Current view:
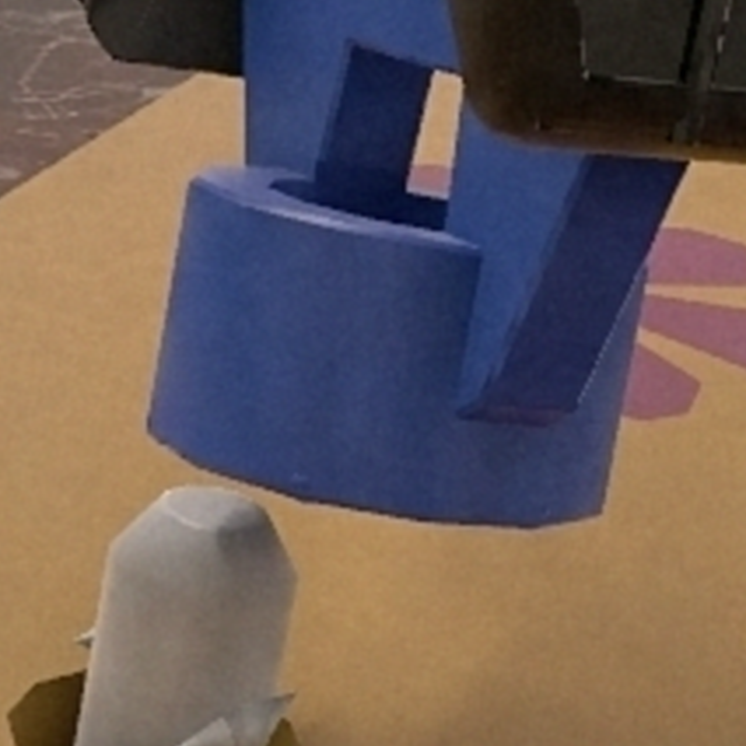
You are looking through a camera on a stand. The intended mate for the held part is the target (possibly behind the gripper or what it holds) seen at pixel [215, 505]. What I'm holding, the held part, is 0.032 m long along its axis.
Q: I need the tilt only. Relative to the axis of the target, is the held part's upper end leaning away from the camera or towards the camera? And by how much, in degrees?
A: Away, 11 deg

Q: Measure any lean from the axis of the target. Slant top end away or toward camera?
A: toward

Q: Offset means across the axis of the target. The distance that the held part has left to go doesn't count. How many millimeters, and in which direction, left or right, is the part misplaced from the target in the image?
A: 7 mm, right

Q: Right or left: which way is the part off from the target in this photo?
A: It's off to the right.

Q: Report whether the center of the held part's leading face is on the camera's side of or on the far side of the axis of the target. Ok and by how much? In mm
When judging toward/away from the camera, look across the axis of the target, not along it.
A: Camera's side, 6 mm

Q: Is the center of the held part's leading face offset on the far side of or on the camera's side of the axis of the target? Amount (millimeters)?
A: Camera's side, 6 mm

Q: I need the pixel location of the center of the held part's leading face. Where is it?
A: [376, 471]

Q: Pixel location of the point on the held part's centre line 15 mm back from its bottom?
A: [434, 153]

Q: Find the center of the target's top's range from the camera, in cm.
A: 14.6 cm

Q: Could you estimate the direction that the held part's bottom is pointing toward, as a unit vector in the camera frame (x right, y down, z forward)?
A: [-0.19, 0.98, 0.10]

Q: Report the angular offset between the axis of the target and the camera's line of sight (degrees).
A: 66 deg

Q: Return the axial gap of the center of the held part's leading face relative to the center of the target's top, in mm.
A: 6 mm

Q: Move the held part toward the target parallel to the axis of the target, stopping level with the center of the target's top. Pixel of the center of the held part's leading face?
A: [354, 580]
